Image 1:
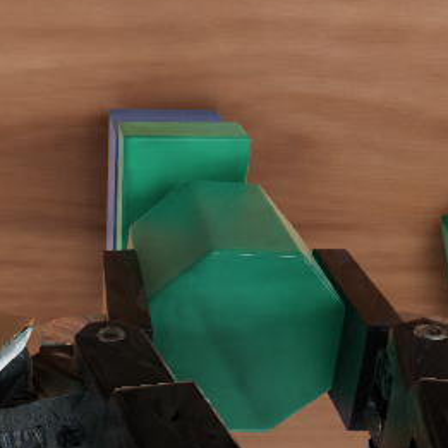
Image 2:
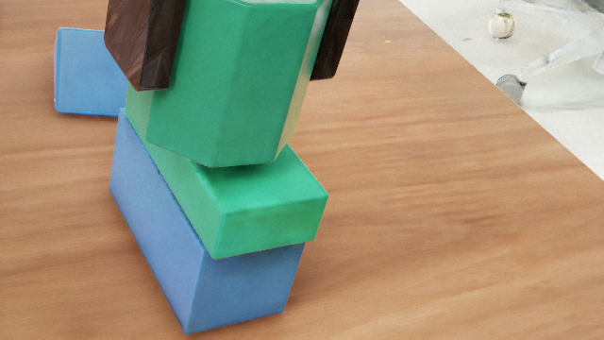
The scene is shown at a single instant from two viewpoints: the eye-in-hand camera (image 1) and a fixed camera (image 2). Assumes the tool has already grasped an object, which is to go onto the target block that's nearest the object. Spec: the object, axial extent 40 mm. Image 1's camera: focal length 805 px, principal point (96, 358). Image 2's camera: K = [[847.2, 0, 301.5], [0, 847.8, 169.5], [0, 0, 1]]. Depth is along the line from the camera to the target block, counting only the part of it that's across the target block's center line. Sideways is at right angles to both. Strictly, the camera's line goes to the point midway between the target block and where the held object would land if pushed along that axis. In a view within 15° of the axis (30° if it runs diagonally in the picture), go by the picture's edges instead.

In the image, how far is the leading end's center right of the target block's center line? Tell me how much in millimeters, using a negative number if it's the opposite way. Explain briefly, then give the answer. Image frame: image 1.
Leading end at (209, 262), target block at (179, 265)
Gap along the axis ≈ 5.4 mm
Pushed straight on, it lands at (206, 253)
Its miss has a component of 29.4 px right
Scale that way ≈ 4.32 px/mm
Offset = 29.4 / 4.32 = 6.8 mm
Final answer: 6.8
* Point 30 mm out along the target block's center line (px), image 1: (197, 323)
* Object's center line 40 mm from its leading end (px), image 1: (241, 347)
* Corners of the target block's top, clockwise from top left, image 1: (123, 135), (253, 136), (226, 375), (115, 376)
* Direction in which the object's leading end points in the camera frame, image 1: [-0.02, -0.50, 0.87]
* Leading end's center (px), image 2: (211, 118)
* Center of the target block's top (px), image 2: (224, 127)
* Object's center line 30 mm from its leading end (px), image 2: (236, 6)
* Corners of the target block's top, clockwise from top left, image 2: (128, 66), (224, 60), (331, 195), (224, 212)
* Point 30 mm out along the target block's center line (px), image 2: (248, 20)
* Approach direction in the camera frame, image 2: [-0.24, 0.79, 0.57]
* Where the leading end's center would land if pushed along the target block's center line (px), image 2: (207, 136)

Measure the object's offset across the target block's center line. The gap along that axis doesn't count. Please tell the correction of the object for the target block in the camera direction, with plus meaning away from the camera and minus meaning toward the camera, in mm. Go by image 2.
+5.8 mm

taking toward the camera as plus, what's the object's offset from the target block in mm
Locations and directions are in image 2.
+5.8 mm
